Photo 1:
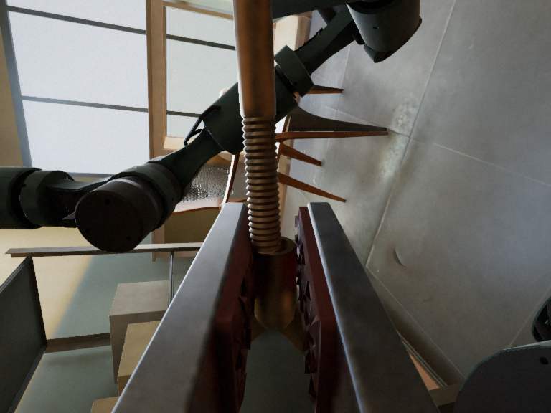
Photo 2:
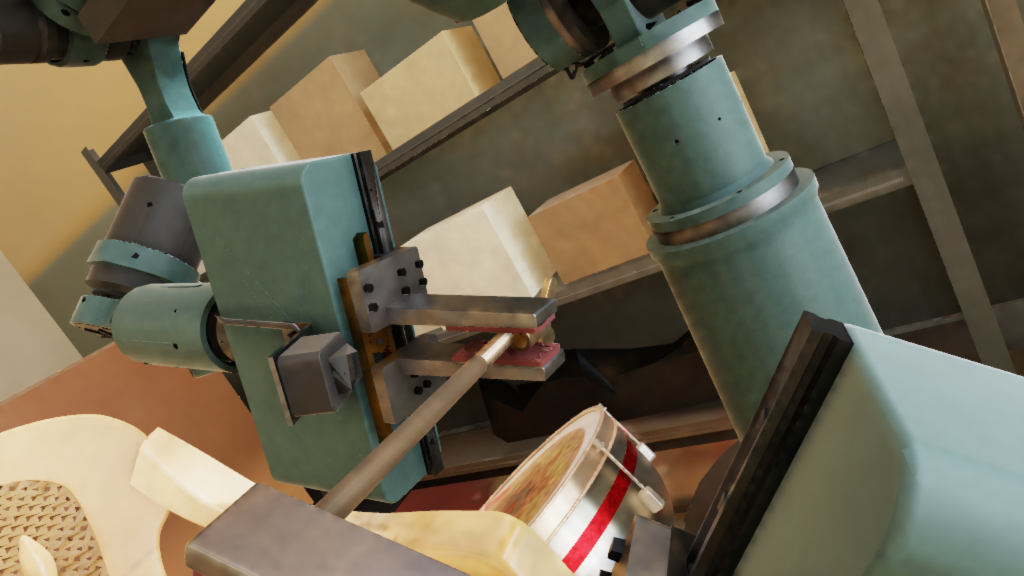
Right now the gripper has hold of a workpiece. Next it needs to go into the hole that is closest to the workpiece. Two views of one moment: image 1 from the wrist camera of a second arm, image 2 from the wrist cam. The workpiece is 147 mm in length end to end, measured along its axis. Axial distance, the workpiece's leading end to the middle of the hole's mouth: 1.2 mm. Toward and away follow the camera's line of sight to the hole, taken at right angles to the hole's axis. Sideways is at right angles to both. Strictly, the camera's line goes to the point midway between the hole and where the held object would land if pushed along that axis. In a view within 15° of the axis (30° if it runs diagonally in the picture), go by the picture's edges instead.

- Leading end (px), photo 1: (266, 250)
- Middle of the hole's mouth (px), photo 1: (274, 244)
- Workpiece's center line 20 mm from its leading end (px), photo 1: (260, 148)
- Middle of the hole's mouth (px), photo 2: (518, 340)
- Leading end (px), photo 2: (506, 337)
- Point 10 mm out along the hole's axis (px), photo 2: (505, 351)
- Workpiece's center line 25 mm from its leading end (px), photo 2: (479, 363)
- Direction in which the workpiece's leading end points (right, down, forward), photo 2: [0.34, -0.28, 0.90]
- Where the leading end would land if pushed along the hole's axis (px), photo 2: (507, 335)
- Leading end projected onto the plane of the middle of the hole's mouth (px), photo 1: (266, 255)
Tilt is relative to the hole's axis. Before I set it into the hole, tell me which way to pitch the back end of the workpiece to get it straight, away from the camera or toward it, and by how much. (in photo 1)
Toward the camera by 8°
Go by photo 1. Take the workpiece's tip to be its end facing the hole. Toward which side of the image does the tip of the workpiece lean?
Right
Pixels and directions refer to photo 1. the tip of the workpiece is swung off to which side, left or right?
right
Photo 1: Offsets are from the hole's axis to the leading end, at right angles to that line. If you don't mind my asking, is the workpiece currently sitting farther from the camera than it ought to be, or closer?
closer
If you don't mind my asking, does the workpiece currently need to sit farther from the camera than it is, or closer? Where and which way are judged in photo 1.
farther
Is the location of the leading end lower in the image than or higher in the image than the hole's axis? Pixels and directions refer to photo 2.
Higher
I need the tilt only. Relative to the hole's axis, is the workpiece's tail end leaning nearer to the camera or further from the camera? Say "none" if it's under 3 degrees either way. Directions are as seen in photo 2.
Nearer
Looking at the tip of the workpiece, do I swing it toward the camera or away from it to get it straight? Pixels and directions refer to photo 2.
Toward
